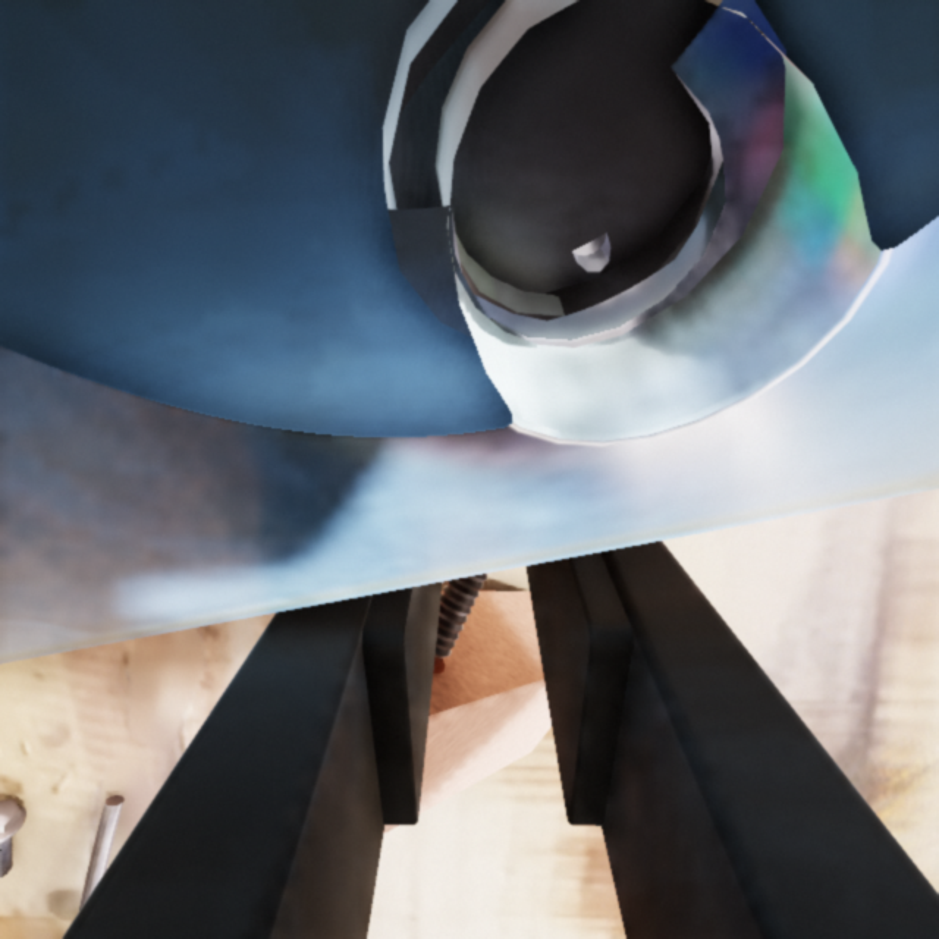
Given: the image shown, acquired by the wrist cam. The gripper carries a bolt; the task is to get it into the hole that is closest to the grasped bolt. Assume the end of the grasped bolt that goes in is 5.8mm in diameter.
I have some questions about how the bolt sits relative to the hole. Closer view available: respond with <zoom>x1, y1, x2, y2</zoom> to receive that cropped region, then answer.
<zoom>370, 550, 520, 700</zoom>
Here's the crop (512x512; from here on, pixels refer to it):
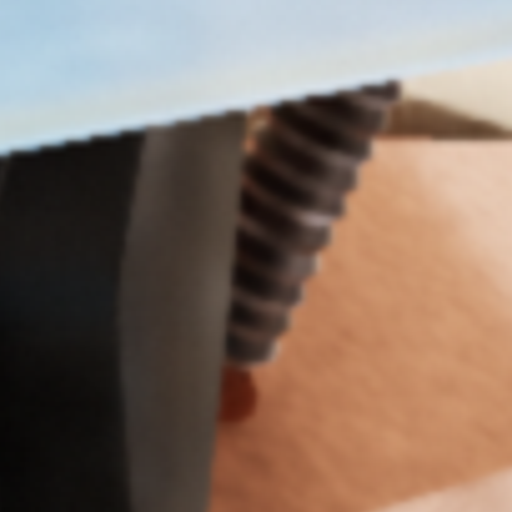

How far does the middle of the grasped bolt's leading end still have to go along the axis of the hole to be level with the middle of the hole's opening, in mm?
0.6 mm

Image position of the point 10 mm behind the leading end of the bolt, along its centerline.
(307, 152)

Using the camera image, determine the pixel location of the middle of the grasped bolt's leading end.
(216, 342)

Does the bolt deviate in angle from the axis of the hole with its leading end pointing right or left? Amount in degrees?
9 degrees right

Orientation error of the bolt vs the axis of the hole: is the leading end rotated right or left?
right

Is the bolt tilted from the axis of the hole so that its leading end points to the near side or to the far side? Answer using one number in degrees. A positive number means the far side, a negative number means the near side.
-8

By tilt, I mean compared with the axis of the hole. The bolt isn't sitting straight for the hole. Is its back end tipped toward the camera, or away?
Away

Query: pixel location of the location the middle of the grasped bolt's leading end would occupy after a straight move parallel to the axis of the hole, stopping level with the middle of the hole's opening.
(209, 351)

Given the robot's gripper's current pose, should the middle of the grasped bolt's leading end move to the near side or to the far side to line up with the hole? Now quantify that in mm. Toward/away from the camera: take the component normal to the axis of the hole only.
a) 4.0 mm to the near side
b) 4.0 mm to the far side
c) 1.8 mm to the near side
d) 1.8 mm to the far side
c

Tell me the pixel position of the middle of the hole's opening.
(198, 368)

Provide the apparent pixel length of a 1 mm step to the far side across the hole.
11.7

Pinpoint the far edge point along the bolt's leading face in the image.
(230, 324)

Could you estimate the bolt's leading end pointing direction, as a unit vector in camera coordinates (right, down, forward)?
[-0.43, 0.90, 0.02]
